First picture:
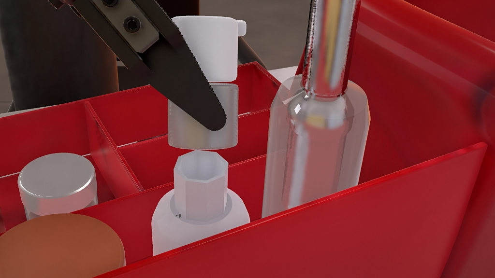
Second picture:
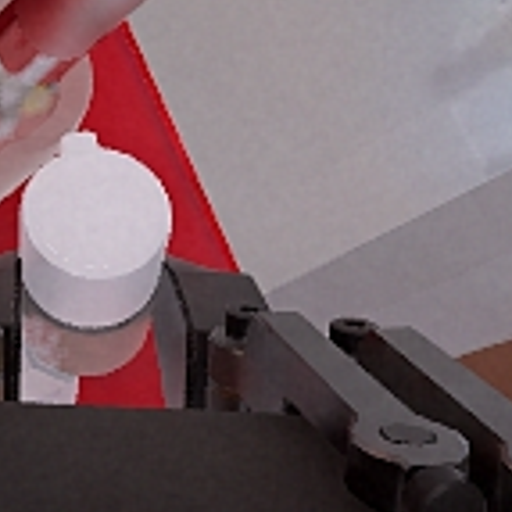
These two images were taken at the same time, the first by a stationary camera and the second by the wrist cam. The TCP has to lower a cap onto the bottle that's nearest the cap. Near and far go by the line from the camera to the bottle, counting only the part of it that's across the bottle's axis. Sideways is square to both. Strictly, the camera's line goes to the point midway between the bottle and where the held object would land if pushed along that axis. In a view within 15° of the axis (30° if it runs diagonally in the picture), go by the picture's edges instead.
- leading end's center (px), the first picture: (202,145)
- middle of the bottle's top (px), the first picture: (201,165)
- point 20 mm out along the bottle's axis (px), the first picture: (201,120)
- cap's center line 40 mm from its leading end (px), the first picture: (203,32)
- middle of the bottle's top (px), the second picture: (59,331)
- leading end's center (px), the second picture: (82,313)
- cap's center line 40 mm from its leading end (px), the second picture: (94,223)
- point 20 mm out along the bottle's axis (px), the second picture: (114,298)
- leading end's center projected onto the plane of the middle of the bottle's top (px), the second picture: (58,328)
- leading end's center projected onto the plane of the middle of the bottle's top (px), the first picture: (202,165)
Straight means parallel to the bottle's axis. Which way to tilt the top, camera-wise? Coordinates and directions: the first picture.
Toward the camera.
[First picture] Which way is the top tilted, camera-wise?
Away from the camera.
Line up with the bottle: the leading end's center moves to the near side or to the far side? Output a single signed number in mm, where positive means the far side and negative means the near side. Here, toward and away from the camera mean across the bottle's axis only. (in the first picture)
-0.2
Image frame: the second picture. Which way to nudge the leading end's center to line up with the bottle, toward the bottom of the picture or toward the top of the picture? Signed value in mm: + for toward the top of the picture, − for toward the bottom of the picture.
-0.6
